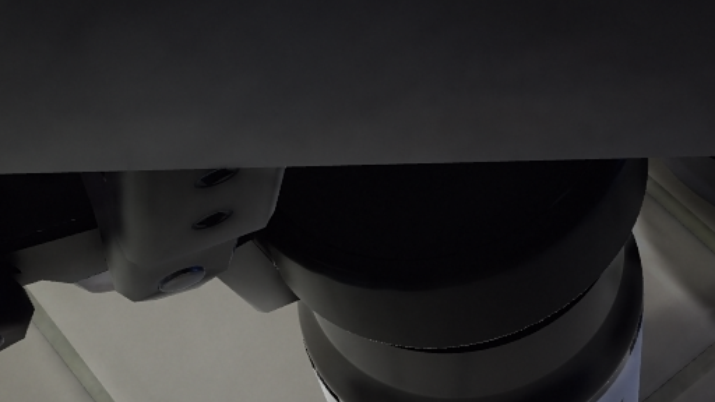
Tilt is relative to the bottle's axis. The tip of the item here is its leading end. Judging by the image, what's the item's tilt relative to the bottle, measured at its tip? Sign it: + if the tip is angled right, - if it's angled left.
5°

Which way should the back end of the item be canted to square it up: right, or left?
It should be canted right.

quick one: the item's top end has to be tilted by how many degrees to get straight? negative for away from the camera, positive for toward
+3°
